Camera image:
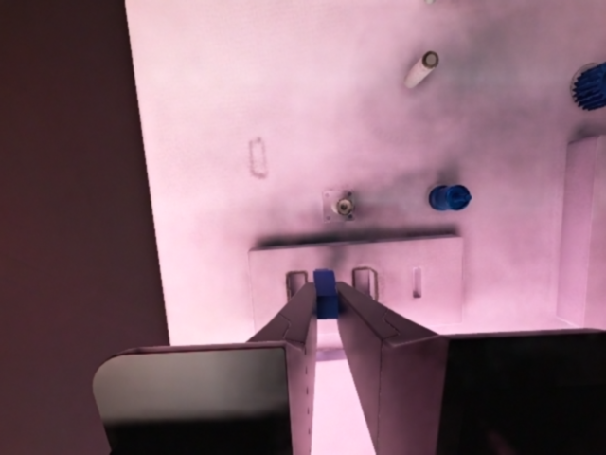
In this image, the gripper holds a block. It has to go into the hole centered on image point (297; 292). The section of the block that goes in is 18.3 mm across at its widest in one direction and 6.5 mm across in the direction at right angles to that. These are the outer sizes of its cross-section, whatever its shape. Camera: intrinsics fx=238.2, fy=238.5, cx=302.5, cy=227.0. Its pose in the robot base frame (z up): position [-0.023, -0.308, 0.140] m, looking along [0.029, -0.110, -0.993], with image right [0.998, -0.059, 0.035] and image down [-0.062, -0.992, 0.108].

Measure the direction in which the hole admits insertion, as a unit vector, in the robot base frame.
[0.00, 0.00, -1.00]

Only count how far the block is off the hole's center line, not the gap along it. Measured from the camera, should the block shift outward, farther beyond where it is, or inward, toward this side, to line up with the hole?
Outward

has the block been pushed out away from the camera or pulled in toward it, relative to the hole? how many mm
pulled in toward the camera, 3.7 mm

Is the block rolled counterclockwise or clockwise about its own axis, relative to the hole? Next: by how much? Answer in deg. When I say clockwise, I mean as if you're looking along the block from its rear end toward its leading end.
Clockwise, 2°

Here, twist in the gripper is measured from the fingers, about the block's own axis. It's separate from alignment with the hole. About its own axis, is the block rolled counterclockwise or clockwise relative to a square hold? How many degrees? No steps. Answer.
Clockwise, 1°

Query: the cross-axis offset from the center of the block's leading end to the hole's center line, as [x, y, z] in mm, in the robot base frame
[-12.5, -5.1, 0.0]

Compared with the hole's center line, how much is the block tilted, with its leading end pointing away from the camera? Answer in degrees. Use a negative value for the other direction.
+3

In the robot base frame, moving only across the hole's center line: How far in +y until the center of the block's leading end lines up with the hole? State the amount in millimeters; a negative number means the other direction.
-5.1

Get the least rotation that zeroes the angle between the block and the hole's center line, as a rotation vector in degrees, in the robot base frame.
[2, 2, 0]

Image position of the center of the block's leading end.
(321, 286)

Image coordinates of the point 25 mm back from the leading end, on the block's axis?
(327, 306)

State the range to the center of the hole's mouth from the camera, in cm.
13.3 cm

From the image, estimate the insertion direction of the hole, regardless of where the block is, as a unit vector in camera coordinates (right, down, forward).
[-0.04, -0.11, 0.99]

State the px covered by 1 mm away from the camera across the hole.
1.8

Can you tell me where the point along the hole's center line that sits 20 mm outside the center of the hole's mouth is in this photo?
(298, 308)

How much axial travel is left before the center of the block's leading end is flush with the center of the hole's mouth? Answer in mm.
7.4 mm

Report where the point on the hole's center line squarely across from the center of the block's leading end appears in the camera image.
(297, 297)

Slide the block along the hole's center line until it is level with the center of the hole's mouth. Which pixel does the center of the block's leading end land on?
(320, 281)
